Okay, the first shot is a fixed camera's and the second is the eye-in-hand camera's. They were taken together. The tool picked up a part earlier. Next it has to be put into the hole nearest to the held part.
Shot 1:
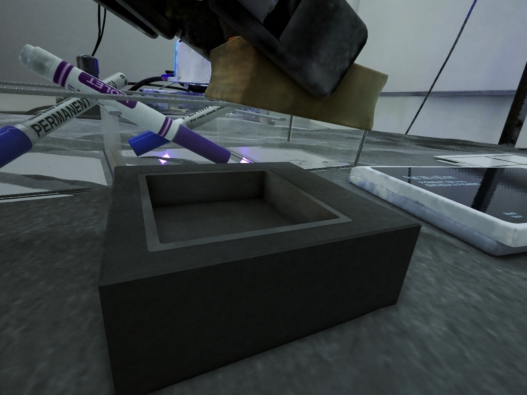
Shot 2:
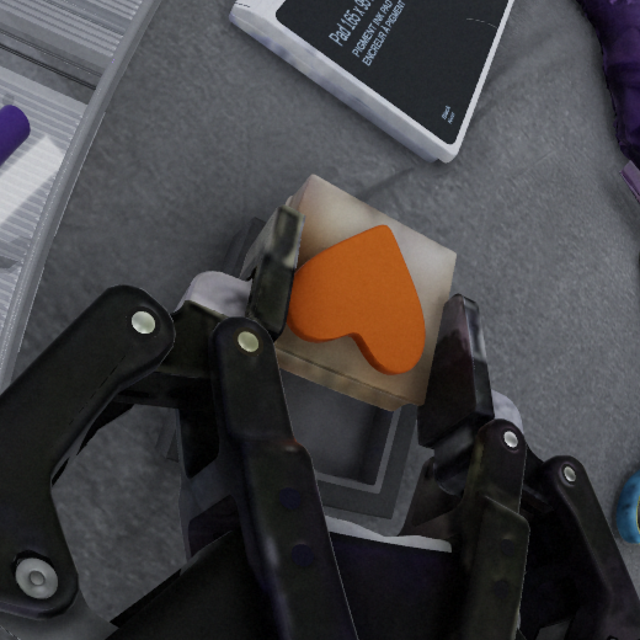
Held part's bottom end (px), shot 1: (279, 112)
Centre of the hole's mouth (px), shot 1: (231, 194)
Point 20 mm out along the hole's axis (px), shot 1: (233, 133)
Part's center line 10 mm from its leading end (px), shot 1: (284, 85)
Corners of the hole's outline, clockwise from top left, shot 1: (145, 175), (264, 170), (341, 218), (159, 244)
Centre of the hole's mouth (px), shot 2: (324, 396)
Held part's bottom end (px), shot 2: (336, 305)
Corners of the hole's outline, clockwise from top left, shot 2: (275, 297), (408, 351), (374, 486), (226, 443)
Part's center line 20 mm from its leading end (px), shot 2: (371, 287)
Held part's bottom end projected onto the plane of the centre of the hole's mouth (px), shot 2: (304, 315)
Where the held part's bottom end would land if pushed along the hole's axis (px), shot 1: (272, 177)
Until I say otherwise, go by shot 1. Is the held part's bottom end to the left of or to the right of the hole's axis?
Right
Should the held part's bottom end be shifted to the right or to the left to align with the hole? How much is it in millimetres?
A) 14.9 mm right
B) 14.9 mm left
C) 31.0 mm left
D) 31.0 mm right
B
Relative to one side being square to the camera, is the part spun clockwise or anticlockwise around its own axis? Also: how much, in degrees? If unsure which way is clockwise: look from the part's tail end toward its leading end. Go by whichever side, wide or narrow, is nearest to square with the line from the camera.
Anticlockwise, 26.4°
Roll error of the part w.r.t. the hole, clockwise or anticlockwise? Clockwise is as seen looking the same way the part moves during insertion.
Clockwise
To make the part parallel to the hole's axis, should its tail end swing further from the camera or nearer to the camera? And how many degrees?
Nearer, 2.6°
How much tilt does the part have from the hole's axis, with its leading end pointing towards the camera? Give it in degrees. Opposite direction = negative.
+2.6
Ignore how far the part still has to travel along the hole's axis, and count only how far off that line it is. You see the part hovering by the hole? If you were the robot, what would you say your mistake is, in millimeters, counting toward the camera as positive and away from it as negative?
-23.2 mm
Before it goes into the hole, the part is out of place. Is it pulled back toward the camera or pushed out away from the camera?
Pushed out
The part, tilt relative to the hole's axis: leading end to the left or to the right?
Left
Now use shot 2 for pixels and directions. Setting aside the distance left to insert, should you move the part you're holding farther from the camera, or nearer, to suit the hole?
Farther
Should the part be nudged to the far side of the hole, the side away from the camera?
Yes
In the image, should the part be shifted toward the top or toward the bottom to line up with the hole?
Toward the bottom
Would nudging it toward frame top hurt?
Yes
